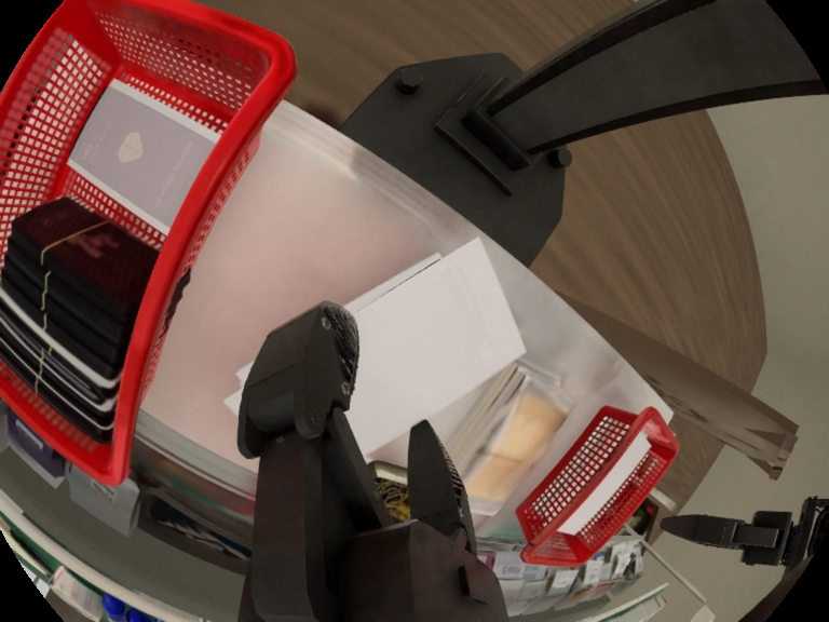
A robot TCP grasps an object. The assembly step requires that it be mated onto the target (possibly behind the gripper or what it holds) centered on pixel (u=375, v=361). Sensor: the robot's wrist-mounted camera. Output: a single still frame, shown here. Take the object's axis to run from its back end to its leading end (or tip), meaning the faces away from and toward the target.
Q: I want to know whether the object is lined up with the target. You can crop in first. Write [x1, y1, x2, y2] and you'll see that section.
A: [150, 60, 640, 550]
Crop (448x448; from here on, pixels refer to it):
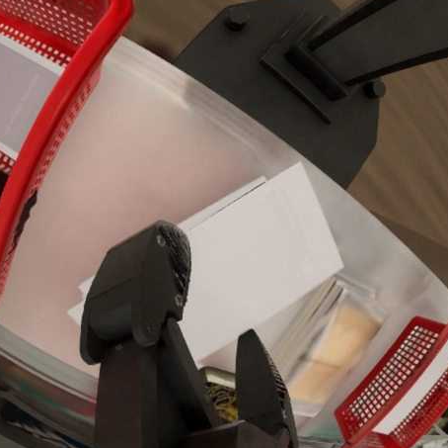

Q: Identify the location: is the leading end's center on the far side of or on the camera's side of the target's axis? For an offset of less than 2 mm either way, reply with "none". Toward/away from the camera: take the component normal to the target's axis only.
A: Camera's side

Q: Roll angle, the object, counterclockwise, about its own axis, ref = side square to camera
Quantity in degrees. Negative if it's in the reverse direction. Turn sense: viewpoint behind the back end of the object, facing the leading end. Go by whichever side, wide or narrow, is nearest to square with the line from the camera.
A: +13

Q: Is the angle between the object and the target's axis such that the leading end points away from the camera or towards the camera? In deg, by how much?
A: Towards, 7 degrees

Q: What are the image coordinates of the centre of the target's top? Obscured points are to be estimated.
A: [206, 275]

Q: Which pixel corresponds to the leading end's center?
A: [213, 291]

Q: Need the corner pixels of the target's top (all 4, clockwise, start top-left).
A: [96, 292], [268, 178], [309, 255], [154, 356]

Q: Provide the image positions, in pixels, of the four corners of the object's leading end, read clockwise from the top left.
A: [67, 311], [300, 161], [342, 265], [149, 385]

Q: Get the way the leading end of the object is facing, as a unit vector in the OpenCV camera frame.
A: [-0.28, -0.33, 0.90]

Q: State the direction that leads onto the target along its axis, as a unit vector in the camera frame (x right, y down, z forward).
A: [-0.25, -0.22, 0.94]

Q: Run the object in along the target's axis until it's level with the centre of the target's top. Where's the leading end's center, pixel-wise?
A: [205, 269]
